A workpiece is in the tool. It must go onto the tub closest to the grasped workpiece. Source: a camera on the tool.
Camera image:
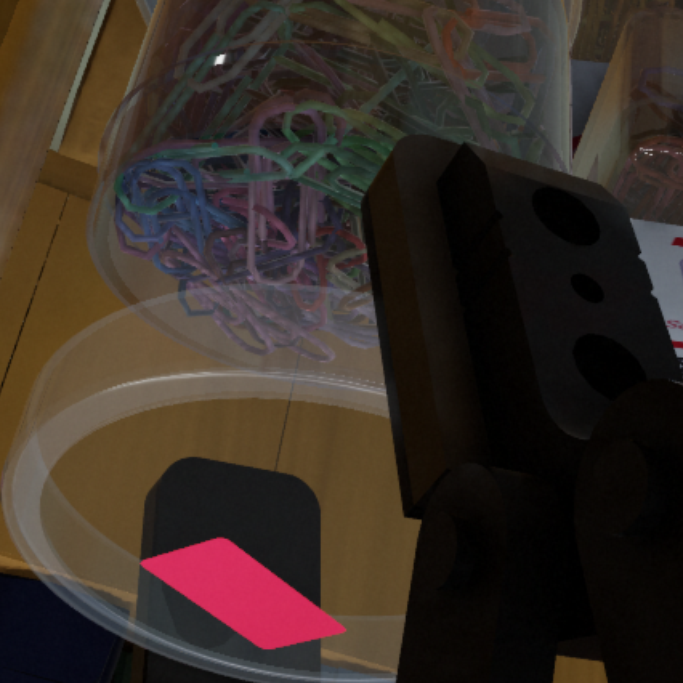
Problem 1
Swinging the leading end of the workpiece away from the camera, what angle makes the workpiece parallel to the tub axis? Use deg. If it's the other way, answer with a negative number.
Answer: -11

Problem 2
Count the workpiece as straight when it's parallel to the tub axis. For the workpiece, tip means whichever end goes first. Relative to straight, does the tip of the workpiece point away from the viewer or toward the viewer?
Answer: away

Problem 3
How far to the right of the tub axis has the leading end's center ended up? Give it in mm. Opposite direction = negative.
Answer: 2.4

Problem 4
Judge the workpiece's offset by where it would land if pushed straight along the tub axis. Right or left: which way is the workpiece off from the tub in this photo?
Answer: It's off to the right.

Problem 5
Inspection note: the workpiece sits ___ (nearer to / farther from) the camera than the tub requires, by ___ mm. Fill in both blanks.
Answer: Nearer to, 6.5 mm

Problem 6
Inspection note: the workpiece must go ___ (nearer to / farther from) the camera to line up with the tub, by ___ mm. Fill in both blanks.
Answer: Farther from, 6.5 mm

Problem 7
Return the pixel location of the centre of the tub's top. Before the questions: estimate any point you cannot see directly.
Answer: [323, 281]

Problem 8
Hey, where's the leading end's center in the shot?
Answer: [313, 480]

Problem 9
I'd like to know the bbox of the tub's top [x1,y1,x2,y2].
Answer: [107, 144, 540, 383]

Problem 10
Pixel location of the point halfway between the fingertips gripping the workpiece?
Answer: [335, 358]

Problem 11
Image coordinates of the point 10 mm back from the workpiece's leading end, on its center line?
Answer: [300, 563]

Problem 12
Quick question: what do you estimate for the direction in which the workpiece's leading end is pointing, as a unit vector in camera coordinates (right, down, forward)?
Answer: [0.11, -0.75, 0.65]

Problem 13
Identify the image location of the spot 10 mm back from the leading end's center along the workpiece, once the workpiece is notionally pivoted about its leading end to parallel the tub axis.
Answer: [299, 571]

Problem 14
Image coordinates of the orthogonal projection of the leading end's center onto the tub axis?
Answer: [287, 499]

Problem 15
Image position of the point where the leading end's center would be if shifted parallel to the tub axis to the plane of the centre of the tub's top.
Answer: [348, 255]
